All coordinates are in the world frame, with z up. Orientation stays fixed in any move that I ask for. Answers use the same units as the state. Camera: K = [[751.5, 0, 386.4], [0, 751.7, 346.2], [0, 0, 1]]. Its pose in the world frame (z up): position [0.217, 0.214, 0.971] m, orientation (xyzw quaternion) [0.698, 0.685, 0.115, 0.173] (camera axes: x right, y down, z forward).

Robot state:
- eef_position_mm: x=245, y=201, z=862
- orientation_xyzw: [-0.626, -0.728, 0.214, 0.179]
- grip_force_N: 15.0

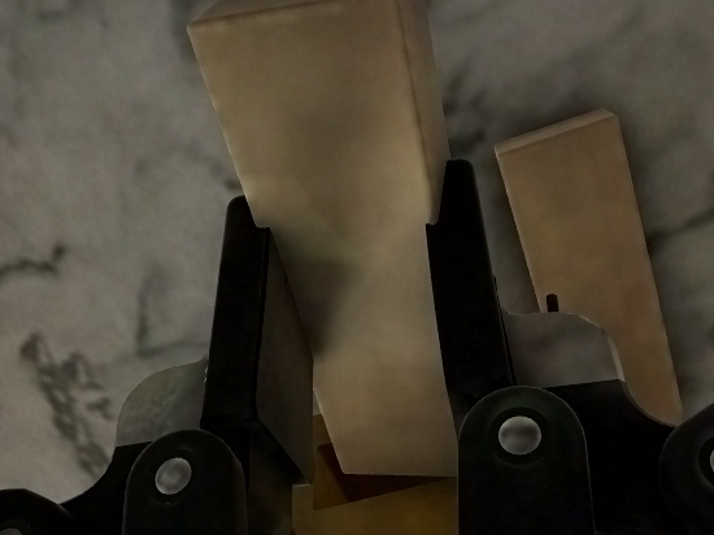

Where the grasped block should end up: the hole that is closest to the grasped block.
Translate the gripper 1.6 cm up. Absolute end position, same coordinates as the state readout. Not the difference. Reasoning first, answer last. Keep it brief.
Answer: Now at x=245, y=201, z=862
Move by x=0, y=0, z=16
x: 245 + 0 = 245
y: 201 + 0 = 201
z: 862 + 16 = 878
Answer: x=245, y=201, z=878
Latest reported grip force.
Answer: 15.0 N
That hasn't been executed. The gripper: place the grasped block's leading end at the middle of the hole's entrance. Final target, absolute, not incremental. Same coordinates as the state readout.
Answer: x=250, y=194, z=860
